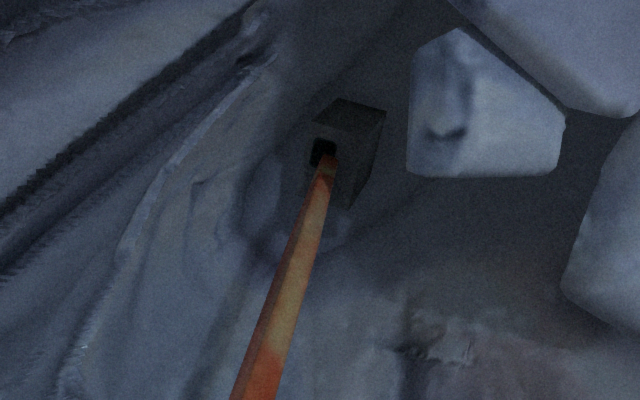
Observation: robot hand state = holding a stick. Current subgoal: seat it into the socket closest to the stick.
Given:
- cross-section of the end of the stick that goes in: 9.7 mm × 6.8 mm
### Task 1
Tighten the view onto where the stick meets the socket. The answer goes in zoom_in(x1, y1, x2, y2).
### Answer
zoom_in(280, 100, 380, 200)
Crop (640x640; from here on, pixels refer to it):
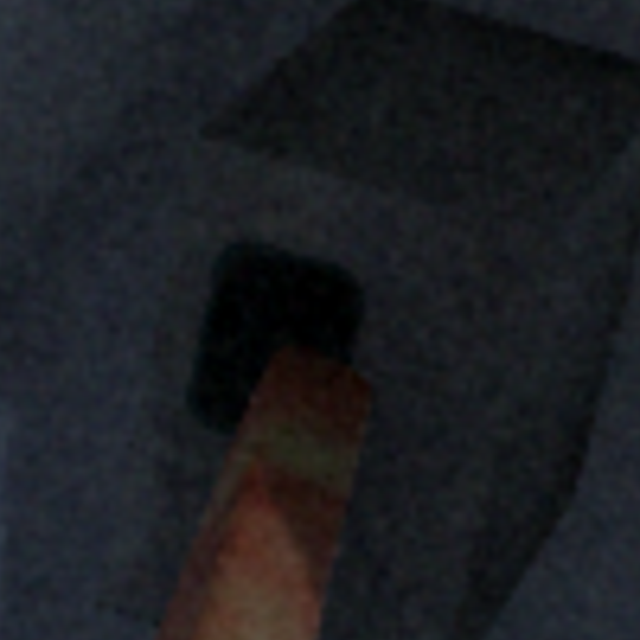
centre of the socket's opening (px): (275, 349)
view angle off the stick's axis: 22°
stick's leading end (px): (314, 388)
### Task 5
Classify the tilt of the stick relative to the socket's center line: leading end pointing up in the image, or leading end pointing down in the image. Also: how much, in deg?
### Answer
up, 4°
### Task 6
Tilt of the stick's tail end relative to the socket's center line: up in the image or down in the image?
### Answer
down
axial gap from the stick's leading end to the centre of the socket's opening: 3 mm
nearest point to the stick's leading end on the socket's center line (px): (261, 363)
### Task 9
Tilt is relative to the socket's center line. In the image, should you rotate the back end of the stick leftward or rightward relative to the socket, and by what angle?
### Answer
Leftward, 8°
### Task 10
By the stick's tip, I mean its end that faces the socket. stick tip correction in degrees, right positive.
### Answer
8
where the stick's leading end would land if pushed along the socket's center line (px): (327, 373)
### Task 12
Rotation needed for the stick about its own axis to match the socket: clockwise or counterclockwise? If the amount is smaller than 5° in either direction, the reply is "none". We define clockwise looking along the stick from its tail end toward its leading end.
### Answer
counterclockwise
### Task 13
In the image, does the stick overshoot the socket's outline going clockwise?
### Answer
Yes.
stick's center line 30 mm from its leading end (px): (254, 571)
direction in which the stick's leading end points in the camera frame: [0.13, -0.40, 0.91]
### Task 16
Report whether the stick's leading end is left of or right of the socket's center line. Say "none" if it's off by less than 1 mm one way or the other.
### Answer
right
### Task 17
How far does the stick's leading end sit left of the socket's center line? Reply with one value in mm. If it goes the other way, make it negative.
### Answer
-3
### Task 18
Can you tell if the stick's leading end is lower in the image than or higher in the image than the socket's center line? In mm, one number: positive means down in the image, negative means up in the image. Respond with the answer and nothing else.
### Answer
1
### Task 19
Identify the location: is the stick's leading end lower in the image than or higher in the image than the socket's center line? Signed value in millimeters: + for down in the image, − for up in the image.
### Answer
1
